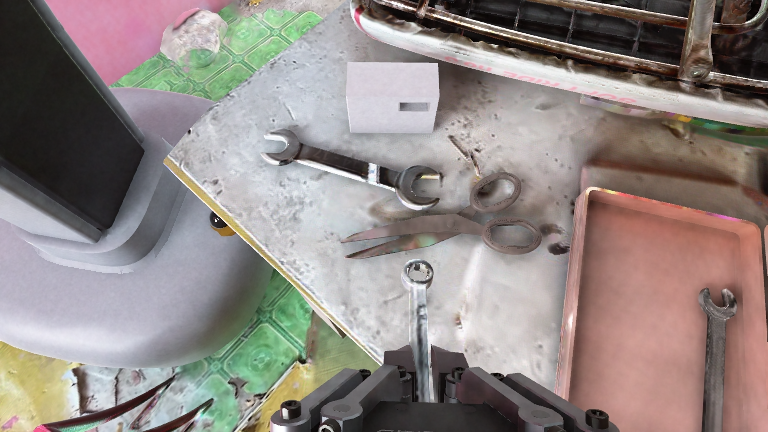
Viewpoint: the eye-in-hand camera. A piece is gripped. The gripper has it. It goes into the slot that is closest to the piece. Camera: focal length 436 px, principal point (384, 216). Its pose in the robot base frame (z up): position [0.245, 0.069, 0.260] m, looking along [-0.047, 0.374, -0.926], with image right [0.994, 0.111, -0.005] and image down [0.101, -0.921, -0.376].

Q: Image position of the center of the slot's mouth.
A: (414, 107)
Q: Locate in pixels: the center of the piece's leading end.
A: (417, 262)
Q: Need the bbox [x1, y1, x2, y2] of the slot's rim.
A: [399, 102, 429, 111]
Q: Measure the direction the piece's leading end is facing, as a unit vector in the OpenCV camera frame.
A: [0.01, -0.76, 0.65]
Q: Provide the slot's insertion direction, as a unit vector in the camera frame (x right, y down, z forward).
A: [0.01, -0.93, 0.38]
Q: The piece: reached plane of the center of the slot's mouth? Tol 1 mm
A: No
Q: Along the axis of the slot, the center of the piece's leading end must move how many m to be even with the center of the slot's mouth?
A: 0.118 m
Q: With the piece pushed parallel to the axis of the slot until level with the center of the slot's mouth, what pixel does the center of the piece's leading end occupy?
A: (413, 95)
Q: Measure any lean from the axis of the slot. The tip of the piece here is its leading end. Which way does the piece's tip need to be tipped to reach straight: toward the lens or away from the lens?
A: Toward the lens, by 18°.
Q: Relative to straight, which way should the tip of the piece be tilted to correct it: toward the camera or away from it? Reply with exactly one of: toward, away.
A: toward
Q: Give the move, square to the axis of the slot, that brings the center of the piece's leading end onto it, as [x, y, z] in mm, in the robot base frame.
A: [0.9, 0.1, -13.4]
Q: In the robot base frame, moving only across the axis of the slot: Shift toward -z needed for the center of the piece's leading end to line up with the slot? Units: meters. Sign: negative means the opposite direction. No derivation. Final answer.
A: 0.013
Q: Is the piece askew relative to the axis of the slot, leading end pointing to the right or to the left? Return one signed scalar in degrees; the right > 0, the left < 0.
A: -1
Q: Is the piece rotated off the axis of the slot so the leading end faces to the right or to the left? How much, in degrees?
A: 1° left
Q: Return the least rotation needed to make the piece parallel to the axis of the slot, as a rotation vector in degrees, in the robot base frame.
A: [18, 2, 0]
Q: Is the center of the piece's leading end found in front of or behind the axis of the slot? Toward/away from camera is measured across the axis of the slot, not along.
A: In front
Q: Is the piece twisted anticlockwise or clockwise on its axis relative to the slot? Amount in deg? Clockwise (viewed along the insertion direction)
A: 1° anticlockwise
